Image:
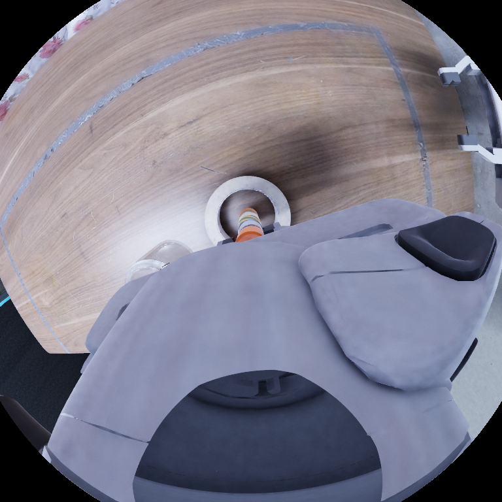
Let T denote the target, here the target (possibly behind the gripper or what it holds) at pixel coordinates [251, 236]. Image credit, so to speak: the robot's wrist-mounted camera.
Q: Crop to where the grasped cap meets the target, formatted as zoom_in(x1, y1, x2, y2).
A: zoom_in(190, 190, 290, 290)
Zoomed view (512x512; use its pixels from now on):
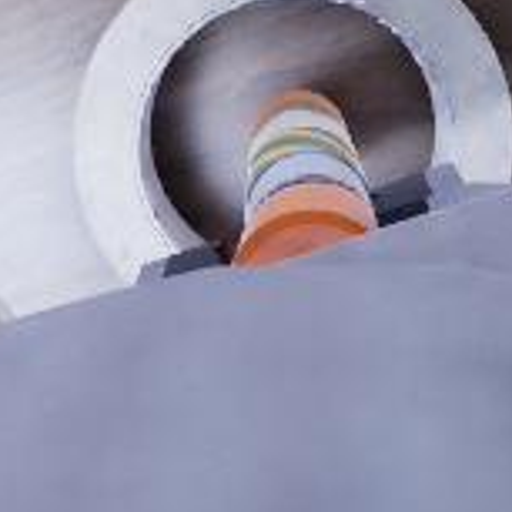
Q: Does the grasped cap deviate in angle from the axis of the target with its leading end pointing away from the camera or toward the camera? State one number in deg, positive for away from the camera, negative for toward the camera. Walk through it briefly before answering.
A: If it were straight, the grasped cap would be seen about 18° from end-on
It's seen about 14° from end-on
Its rear end leans 18 - 14 = 4° toward the camera, so its leading end points away from the camera
=> 4
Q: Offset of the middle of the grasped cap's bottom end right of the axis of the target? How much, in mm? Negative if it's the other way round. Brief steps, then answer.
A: Leading end at (315, 256), target at (312, 238)
Gap along the axis ≈ 10.4 mm
Pushed straight on, it lands at (312, 239)
Its miss has a component of 0.1 px right
Scale that way ≈ 5.37 px/mm
Offset = 0.1 / 5.37 = 0.0 mm
=> 0.0
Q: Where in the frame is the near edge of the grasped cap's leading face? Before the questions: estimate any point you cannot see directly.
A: (305, 182)
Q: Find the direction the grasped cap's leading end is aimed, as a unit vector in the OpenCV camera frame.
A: [0.03, -0.30, 0.95]
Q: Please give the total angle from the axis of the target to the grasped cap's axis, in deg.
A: 5°
